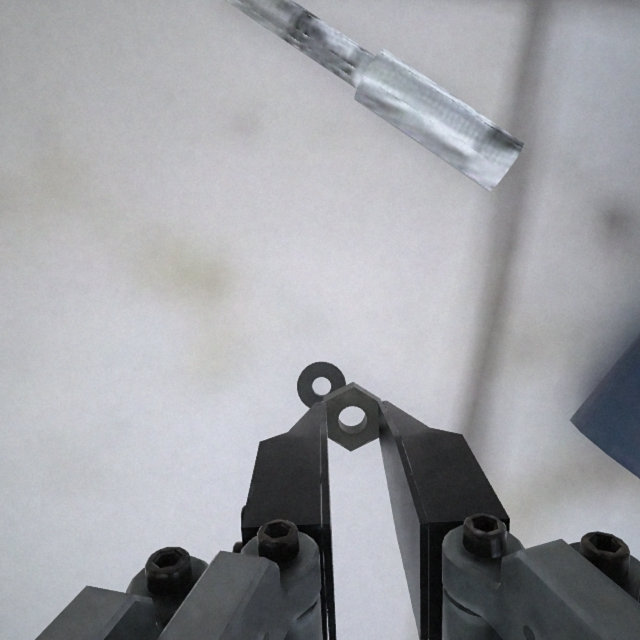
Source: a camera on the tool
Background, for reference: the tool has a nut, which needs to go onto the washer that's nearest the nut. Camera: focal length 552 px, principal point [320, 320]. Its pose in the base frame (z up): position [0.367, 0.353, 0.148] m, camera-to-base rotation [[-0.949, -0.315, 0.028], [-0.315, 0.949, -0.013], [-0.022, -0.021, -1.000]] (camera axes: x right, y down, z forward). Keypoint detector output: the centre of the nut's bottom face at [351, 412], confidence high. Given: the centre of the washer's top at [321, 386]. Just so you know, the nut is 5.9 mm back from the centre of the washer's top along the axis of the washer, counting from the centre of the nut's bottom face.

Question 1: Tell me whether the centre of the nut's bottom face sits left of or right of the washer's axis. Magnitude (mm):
right, 7.5 mm

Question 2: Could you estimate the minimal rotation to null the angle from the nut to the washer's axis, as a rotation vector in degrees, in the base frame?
[9, 4, 0]

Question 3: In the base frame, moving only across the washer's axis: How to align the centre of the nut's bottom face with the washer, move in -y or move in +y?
-y

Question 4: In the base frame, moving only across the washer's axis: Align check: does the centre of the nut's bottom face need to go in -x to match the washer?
no

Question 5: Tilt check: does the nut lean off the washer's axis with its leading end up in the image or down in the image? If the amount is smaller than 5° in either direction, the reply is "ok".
up

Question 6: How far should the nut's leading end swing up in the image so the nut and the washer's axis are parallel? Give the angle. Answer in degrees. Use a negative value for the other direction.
-10

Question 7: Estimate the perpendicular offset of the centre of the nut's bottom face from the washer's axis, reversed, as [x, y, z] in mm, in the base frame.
[8.9, -3.0, 0.0]

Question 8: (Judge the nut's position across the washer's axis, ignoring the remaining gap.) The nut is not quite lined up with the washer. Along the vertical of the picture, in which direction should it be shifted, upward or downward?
Upward

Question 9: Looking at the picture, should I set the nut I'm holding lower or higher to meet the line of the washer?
higher
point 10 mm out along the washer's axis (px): [320, 390]
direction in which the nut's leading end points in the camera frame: [0.00, -0.15, 0.99]
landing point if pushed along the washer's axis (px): [350, 408]
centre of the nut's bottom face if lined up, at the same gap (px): [321, 389]
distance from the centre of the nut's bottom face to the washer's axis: 9.4 mm
